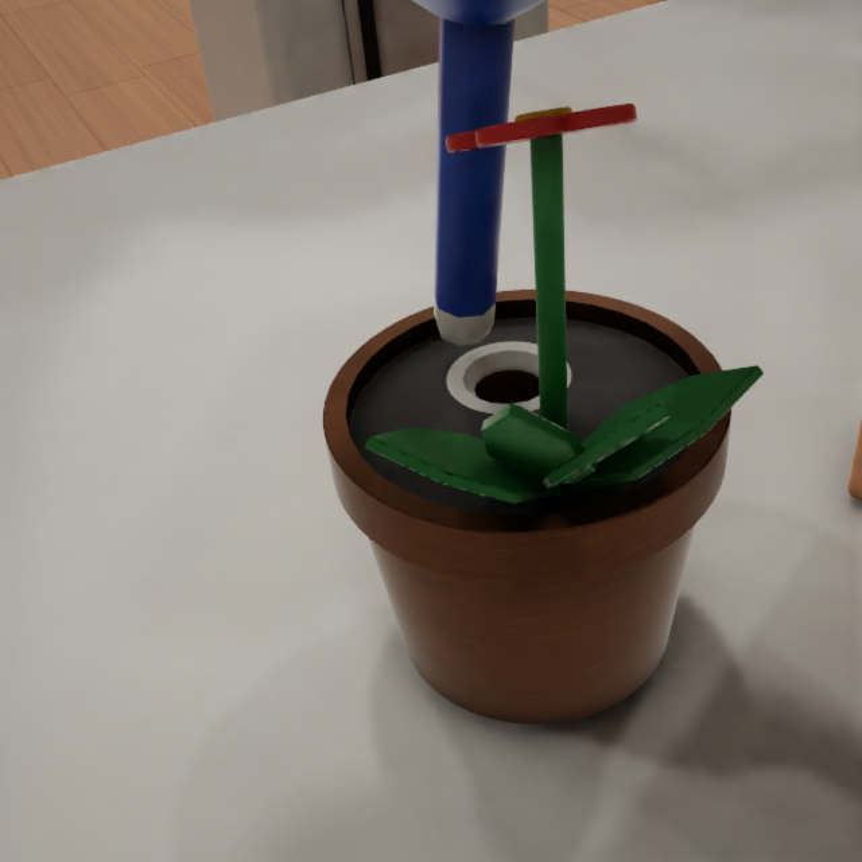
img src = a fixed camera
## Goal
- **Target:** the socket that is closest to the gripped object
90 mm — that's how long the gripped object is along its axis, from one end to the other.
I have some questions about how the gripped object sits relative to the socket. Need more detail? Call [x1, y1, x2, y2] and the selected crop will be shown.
[350, 130, 730, 510]
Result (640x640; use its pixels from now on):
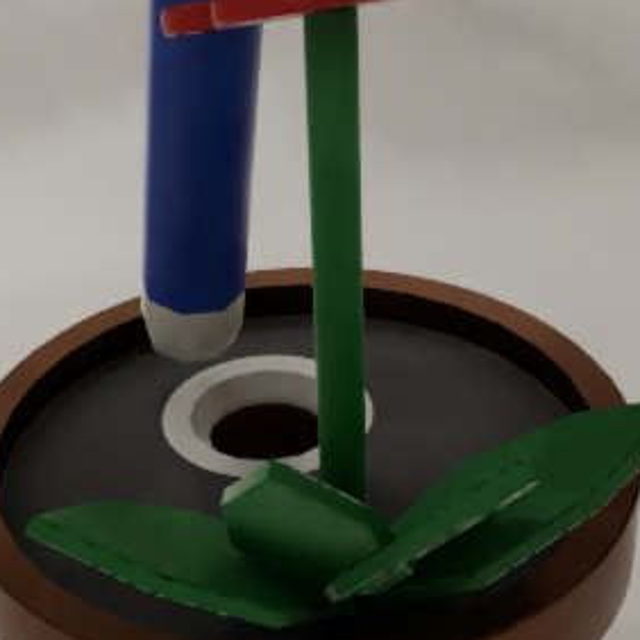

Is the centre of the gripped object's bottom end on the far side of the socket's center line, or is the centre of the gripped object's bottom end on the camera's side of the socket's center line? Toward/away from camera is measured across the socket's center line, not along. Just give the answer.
far side

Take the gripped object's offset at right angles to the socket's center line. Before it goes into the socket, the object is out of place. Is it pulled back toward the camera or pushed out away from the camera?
Pushed out

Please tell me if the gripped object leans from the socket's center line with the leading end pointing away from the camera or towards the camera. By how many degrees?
away, 5.6°

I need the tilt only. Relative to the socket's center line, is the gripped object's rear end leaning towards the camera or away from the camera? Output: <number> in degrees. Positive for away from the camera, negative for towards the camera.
-5.6

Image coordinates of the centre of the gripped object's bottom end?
[190, 337]

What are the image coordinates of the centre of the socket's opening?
[267, 414]

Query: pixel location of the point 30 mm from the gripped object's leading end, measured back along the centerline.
[201, 86]

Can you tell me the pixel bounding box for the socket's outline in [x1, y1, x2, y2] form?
[195, 373, 339, 456]

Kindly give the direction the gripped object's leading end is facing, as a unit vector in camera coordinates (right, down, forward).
[-0.01, 0.72, 0.69]

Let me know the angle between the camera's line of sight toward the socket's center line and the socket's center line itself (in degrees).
54.6°

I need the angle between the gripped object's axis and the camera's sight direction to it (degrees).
51.6°

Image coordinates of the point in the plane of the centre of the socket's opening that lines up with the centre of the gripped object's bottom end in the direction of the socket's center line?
[194, 385]
